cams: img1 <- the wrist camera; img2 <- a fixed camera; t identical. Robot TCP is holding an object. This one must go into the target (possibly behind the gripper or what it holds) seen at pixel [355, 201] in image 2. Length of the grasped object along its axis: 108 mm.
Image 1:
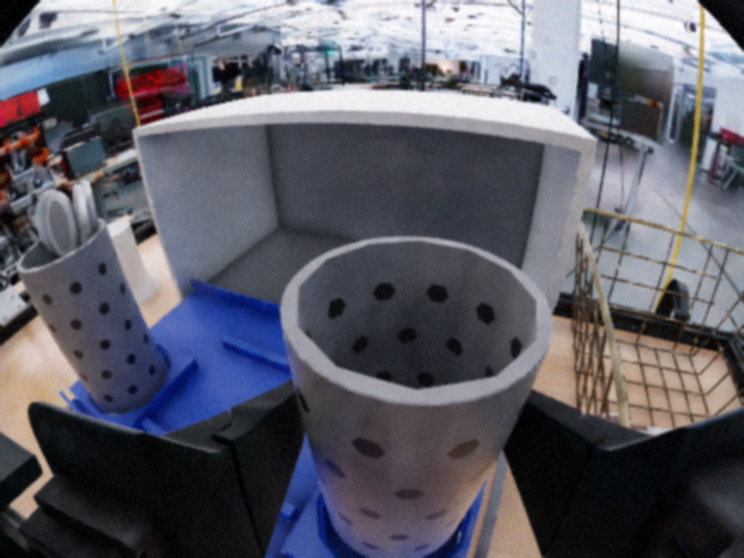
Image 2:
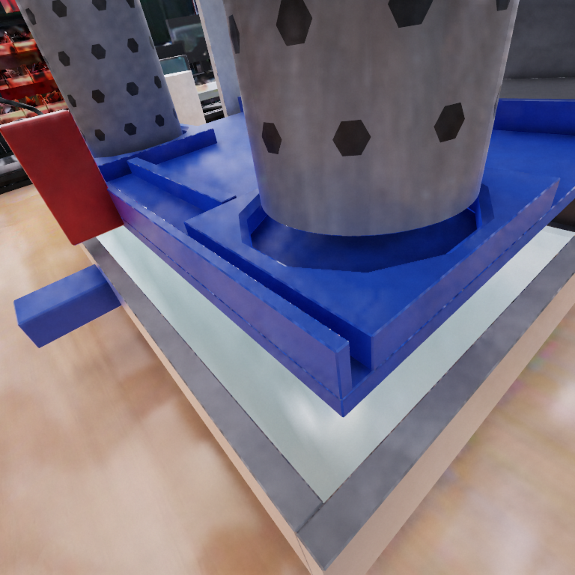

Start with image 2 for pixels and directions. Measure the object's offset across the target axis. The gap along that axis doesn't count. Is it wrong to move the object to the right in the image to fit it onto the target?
Yes
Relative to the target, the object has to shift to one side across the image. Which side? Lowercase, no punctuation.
left
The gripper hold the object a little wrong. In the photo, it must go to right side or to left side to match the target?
Left side
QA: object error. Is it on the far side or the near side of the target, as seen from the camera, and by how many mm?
Far side, 4 mm
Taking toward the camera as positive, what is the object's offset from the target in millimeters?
-4 mm
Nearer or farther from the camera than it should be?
farther
